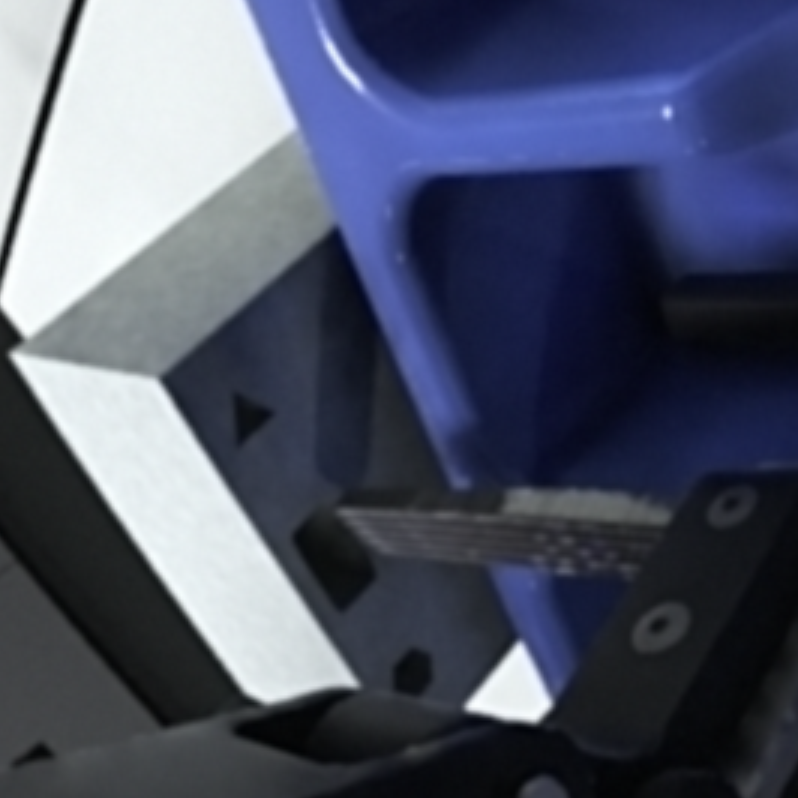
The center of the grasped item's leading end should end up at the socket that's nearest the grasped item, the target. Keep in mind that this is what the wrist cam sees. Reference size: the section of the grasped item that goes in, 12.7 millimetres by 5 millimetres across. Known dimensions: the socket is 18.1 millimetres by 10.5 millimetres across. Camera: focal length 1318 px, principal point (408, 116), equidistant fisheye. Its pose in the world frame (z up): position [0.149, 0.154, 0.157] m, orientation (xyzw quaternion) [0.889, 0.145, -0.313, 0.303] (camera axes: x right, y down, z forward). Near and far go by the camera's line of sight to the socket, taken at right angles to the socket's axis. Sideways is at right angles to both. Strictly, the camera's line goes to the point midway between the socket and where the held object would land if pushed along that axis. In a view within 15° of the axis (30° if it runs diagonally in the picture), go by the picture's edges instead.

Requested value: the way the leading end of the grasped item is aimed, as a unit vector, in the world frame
[-0.71, -0.70, -0.03]

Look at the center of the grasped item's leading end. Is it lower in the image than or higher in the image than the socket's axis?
higher

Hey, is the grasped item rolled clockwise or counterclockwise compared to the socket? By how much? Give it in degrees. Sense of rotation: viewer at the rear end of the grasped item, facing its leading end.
10° counterclockwise

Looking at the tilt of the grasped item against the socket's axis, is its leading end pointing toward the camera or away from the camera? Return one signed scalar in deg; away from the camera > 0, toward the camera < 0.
8

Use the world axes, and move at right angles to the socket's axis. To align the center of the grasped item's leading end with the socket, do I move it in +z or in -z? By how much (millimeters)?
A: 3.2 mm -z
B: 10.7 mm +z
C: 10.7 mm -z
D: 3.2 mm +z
D

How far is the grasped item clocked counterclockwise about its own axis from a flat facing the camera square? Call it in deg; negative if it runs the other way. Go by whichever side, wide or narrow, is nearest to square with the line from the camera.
-34

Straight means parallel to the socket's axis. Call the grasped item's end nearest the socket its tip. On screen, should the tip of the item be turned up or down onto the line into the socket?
up

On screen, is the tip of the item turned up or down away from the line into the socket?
down

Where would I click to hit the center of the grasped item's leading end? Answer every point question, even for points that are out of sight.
(361, 520)

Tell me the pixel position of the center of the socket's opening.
(335, 556)

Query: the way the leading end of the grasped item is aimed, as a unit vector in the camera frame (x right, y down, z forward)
[-0.57, 0.21, 0.79]

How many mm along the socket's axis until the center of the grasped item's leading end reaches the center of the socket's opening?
6.9 mm

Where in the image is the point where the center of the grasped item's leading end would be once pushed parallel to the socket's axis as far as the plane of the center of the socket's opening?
(333, 513)

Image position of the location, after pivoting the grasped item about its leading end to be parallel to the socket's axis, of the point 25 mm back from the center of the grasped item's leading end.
(475, 547)

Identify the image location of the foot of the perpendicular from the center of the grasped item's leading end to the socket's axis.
(363, 564)
